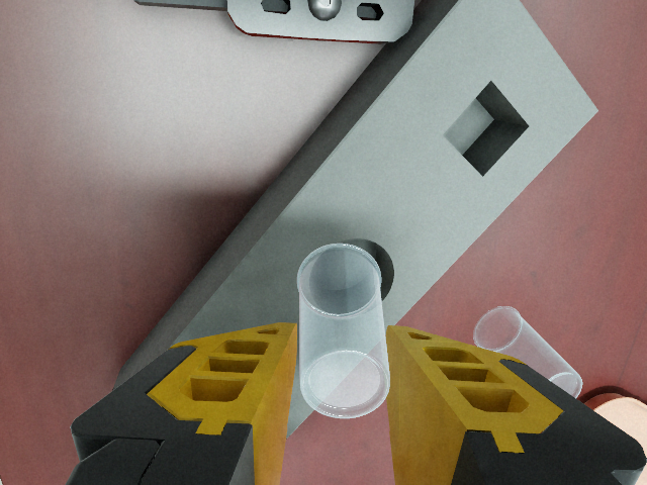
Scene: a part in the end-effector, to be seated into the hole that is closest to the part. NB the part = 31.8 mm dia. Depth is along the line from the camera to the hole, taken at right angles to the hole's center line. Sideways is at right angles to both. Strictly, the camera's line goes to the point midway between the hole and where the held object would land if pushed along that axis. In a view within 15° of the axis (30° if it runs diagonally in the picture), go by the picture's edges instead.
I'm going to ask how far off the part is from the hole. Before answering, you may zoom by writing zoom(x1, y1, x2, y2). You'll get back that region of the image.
zoom(250, 170, 490, 410)
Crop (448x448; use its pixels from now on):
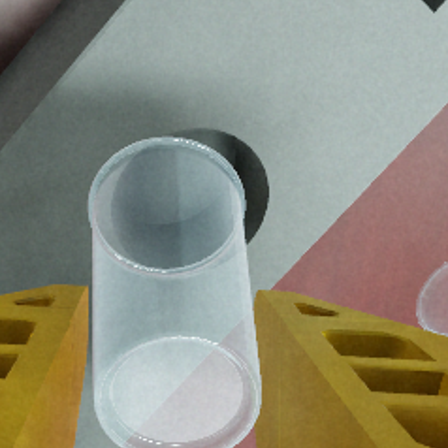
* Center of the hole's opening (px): (191, 204)
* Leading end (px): (166, 207)
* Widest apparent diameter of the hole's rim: 163 px
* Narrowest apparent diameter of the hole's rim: 140 px
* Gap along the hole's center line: 8.8 mm
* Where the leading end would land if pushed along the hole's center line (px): (156, 188)
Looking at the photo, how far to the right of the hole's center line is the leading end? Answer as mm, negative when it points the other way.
-4.9
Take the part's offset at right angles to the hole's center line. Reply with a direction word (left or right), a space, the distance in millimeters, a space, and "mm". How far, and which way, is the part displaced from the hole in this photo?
left 4.9 mm
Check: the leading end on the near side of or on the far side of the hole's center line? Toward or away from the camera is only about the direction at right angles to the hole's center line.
Near side
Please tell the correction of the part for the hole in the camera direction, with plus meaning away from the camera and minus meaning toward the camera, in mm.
+7.6 mm
